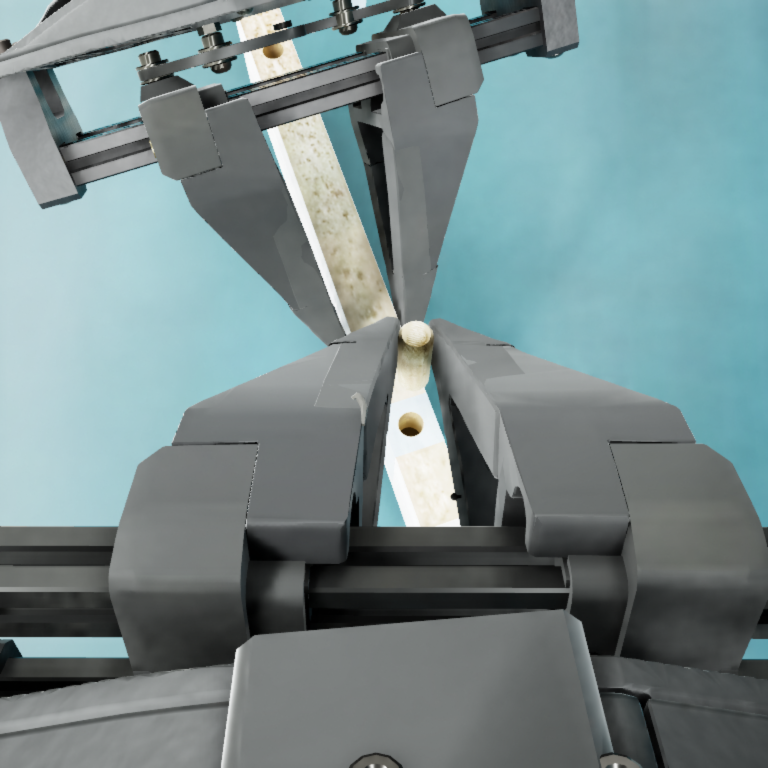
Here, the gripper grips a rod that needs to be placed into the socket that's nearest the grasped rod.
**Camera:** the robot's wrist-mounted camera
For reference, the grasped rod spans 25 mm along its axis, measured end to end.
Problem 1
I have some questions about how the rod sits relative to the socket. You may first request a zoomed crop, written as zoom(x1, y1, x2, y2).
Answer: zoom(290, 290, 490, 490)
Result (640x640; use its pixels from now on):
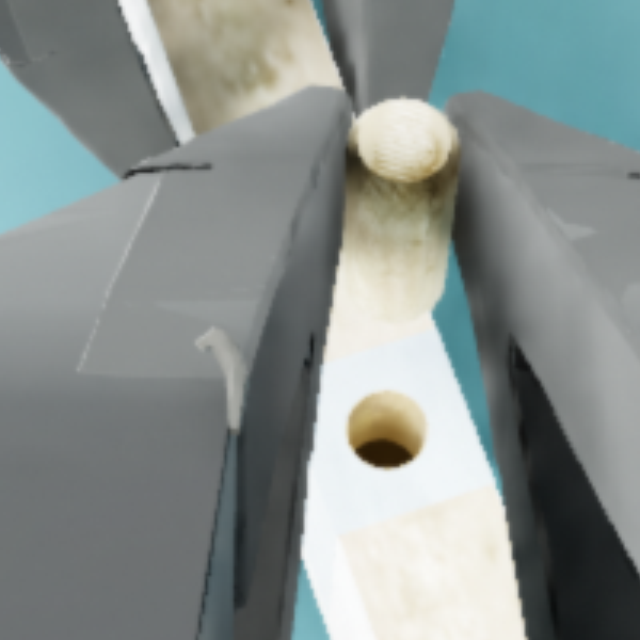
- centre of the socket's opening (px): (387, 429)
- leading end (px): (392, 284)
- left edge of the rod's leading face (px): (341, 279)
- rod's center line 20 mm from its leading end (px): (401, 170)
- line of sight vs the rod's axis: 23.5°
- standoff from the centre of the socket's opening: 48.6 mm
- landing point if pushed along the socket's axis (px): (377, 452)
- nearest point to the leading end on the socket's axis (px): (404, 257)
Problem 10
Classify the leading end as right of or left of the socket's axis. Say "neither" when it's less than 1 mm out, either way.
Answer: neither
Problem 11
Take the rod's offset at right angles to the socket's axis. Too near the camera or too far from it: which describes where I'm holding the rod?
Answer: Too near the camera.
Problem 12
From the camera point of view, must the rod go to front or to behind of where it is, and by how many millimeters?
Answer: To behind, 2.4 mm
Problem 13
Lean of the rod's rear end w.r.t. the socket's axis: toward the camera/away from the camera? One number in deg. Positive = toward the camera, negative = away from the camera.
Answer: -3.9
